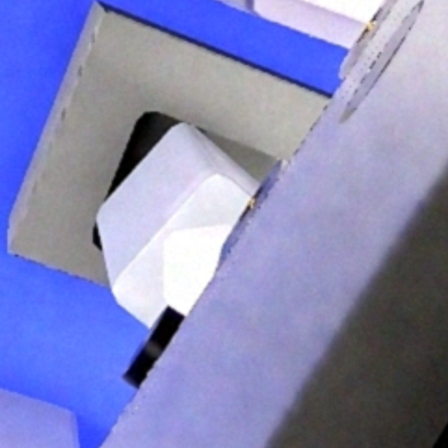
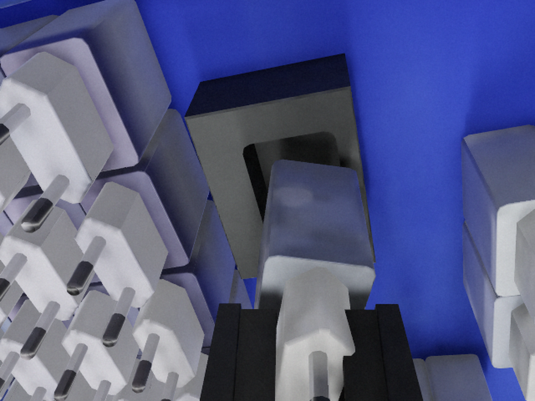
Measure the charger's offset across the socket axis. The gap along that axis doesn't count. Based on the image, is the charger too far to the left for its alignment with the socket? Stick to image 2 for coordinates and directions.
No
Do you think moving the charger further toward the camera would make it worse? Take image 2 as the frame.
No
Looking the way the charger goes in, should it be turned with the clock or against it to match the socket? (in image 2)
Against it
